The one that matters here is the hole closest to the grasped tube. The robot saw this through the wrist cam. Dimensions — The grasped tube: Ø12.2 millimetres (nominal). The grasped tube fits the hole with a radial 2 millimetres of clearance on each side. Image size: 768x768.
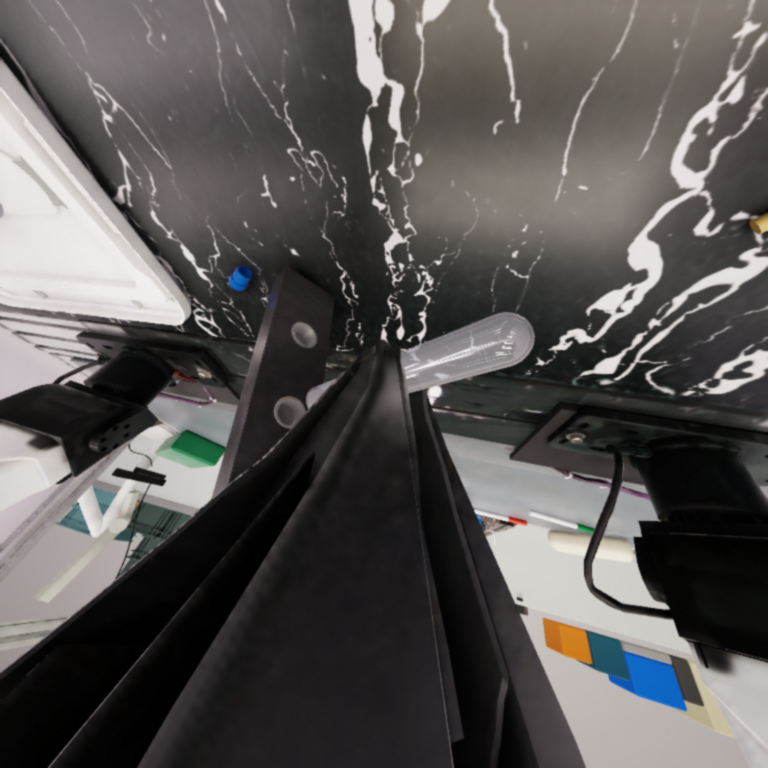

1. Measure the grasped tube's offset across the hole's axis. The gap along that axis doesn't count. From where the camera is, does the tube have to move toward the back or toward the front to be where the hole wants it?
back
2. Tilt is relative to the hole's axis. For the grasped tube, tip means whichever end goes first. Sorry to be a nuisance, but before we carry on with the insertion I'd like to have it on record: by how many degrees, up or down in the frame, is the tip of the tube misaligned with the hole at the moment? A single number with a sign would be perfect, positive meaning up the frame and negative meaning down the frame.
+3°
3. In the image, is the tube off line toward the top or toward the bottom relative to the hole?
Toward the bottom
